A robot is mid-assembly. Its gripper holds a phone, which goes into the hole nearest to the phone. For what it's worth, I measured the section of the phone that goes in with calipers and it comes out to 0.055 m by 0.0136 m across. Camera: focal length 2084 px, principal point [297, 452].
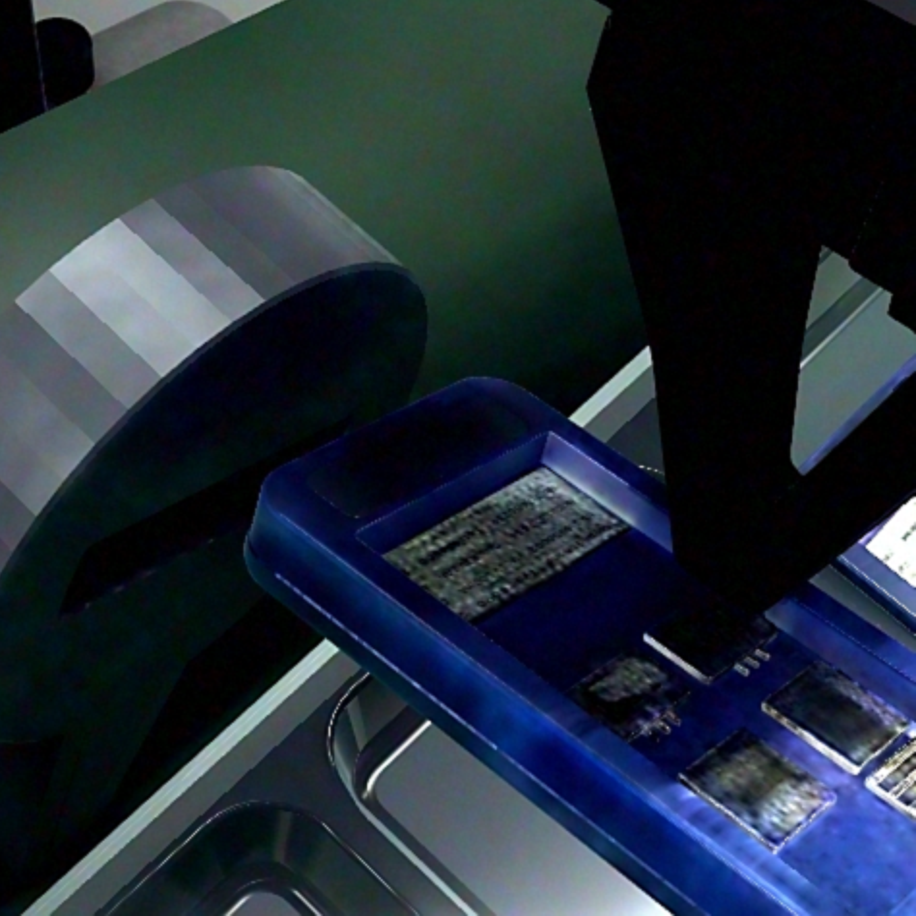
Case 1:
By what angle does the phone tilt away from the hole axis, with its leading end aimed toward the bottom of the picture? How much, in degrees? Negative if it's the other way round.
5

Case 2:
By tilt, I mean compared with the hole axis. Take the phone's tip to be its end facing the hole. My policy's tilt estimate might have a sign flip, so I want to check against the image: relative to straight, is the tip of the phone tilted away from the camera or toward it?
The tip is tilted away from the camera.

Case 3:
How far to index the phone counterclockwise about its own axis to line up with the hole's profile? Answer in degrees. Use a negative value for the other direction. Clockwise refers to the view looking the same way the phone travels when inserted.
-1

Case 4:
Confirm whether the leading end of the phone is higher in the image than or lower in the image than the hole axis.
Higher

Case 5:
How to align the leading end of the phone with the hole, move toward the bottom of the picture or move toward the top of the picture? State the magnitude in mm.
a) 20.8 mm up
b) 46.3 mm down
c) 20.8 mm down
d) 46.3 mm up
c
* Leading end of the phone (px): [359, 454]
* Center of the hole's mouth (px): [211, 514]
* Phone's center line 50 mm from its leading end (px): [634, 655]
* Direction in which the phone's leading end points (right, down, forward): [-0.71, -0.53, 0.47]
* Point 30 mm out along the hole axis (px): [356, 654]
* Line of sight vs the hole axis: 69 degrees
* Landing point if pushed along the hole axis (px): [310, 409]
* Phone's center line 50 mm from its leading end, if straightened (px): [619, 692]
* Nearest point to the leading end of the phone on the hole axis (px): [259, 560]
